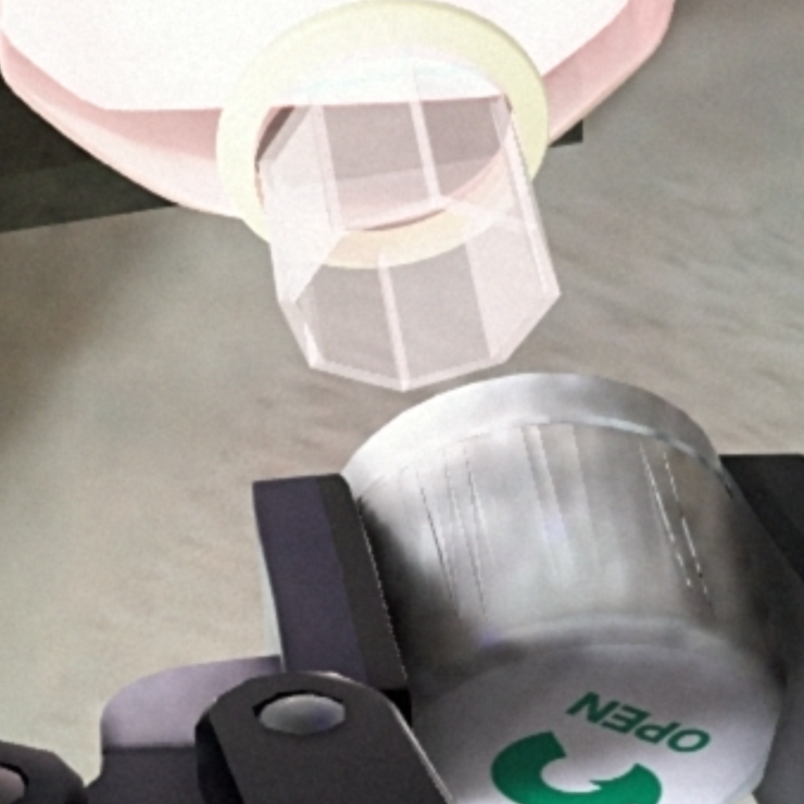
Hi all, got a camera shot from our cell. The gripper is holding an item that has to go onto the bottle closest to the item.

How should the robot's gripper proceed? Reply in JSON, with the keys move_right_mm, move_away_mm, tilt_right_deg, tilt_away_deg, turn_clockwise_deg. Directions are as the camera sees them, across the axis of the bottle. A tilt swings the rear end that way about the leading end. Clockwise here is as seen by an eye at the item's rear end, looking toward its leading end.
{"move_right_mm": -4.3, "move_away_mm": 6.8, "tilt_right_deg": 1, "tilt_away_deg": 3, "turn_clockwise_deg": 0}
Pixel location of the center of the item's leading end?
[519, 508]
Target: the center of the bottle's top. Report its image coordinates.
[421, 298]
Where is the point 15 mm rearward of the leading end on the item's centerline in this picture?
[551, 664]
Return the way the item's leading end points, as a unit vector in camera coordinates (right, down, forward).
[-0.07, -0.71, 0.70]
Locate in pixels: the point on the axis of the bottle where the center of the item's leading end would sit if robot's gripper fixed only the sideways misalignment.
[476, 569]
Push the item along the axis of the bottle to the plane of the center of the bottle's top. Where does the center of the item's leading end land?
[458, 236]
